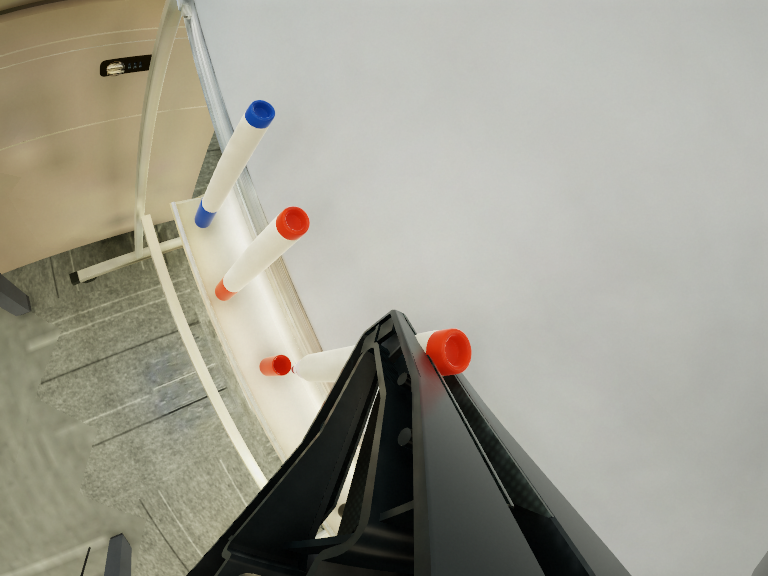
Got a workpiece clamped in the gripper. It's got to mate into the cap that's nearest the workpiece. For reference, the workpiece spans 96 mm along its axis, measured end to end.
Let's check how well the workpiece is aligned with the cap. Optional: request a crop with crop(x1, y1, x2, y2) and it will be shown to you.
crop(230, 310, 330, 410)
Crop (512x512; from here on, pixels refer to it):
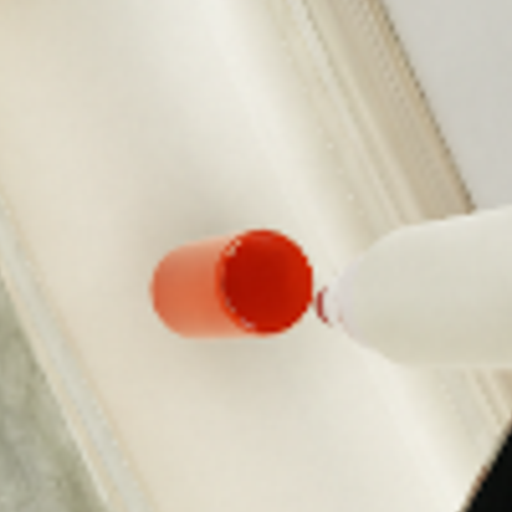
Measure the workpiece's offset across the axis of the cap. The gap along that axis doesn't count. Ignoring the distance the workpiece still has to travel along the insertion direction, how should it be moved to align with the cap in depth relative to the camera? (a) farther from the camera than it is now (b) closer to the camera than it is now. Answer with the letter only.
a
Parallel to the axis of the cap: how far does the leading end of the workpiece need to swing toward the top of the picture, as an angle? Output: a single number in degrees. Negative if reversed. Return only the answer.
0
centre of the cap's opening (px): (266, 282)
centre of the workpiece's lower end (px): (322, 306)
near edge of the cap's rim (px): (223, 286)
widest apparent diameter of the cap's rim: 92 px
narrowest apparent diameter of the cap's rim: 84 px
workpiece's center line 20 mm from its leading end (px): (416, 297)
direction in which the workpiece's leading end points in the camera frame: [-0.58, 0.23, 0.78]
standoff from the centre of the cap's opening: 22.6 mm
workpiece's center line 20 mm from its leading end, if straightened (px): (421, 297)
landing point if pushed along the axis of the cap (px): (234, 313)
